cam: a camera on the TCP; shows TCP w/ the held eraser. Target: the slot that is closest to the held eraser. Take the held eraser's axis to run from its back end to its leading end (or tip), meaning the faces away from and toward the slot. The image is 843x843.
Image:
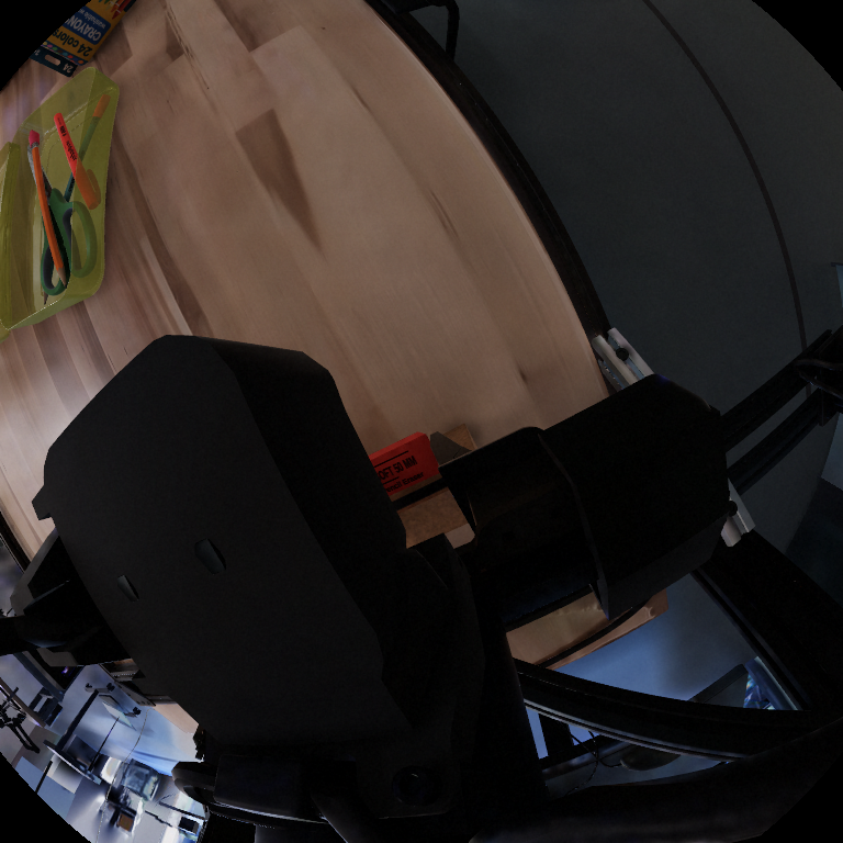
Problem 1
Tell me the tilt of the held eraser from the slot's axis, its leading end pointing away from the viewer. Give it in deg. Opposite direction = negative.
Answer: +5

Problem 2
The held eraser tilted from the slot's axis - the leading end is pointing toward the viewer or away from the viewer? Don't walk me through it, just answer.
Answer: away

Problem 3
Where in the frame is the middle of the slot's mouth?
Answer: x=409, y=498

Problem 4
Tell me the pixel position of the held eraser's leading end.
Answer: x=402, y=486

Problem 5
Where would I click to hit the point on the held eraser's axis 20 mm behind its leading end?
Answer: x=381, y=452

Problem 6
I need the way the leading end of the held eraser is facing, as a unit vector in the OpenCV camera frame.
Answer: [0.45, 0.83, 0.33]

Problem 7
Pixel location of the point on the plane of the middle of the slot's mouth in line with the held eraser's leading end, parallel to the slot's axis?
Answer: x=410, y=498

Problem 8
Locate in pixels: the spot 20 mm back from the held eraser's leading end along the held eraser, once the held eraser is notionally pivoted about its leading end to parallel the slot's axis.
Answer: x=380, y=451
